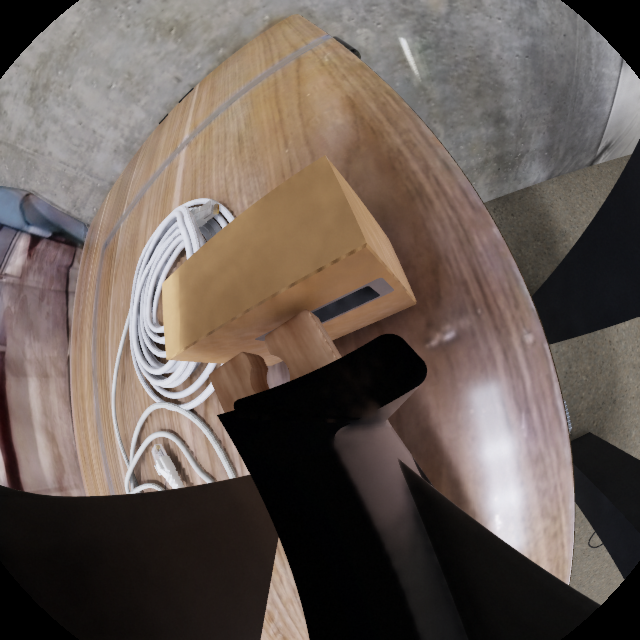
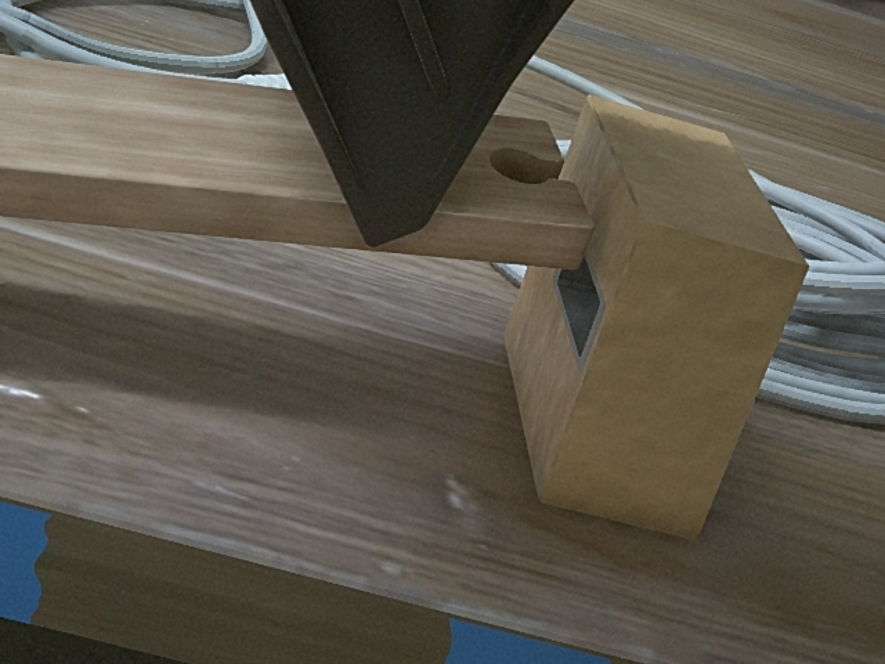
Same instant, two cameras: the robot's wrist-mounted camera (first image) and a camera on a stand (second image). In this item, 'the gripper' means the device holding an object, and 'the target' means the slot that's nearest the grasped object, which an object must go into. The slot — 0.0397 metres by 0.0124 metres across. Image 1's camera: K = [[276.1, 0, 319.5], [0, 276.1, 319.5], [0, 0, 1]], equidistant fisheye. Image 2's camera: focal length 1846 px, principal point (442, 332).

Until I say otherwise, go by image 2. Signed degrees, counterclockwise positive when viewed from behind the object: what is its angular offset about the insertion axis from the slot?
-14
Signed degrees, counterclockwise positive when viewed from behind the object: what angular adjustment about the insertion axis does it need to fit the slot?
+14
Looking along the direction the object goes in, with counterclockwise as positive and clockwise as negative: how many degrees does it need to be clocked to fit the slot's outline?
14°
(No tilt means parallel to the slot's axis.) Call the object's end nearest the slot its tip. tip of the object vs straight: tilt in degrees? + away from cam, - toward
+10°
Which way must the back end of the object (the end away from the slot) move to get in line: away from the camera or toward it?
Away from the camera
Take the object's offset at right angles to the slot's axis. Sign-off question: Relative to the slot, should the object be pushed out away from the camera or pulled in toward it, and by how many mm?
In toward the camera, 11.1 mm
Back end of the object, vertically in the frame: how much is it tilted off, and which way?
9°, down
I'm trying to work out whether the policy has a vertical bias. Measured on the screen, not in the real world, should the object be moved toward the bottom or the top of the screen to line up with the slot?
Bottom
